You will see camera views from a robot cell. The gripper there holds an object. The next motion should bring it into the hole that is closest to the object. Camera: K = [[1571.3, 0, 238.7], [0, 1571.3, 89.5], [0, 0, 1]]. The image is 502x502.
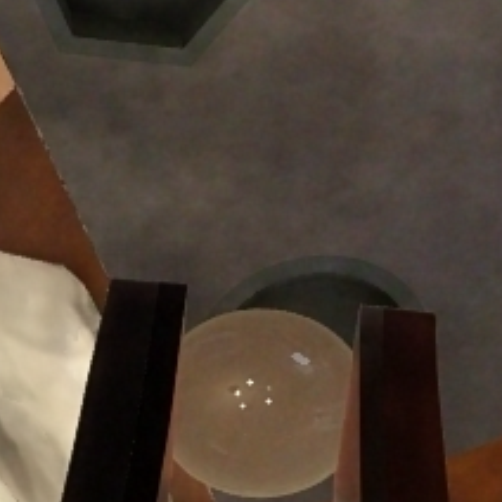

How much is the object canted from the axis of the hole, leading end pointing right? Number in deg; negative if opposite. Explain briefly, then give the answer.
Leading end at (262, 373)
10 mm back along its center line: (258, 449)
If it were straight, that would be at (278, 439)
The difference has a component of 22.0 px left
At about 11.36 px/mm, that's 22.0 / 11.36 = 1.9 mm
Its rear end leans asin(1.9 / 10) = 11° that way, so its leading end points right
Final answer: 11
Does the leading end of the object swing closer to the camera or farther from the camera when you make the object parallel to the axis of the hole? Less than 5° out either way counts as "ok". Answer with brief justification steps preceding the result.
Leading end at (262, 373)
10 mm back along its center line: (258, 449)
If it were straight, that would be at (278, 439)
The difference has a component of 5.4 px farther from the camera
At about 9.1 px/mm, that's 5.4 / 9.1 = 0.6 mm
Its rear end leans asin(0.6 / 10) = 3° that way, so its leading end points closer to the camera
Final answer: ok
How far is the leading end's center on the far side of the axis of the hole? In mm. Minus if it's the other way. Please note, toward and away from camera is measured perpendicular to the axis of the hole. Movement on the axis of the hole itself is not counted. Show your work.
Leading end at (262, 373), hole at (311, 359)
Gap along the axis ≈ 16.5 mm
Pushed straight in, it lands at (240, 280)
Its miss has a component of 94.3 px closer to the camera
Scale that way ≈ 7.97 px/mm
Offset = 94.3 / 7.97 = 11.8 mm
Final answer: -11.8
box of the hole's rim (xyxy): [211, 272, 411, 440]
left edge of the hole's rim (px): (212, 386)
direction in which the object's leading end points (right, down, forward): [0.05, -0.51, 0.86]
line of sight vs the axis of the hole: 36°
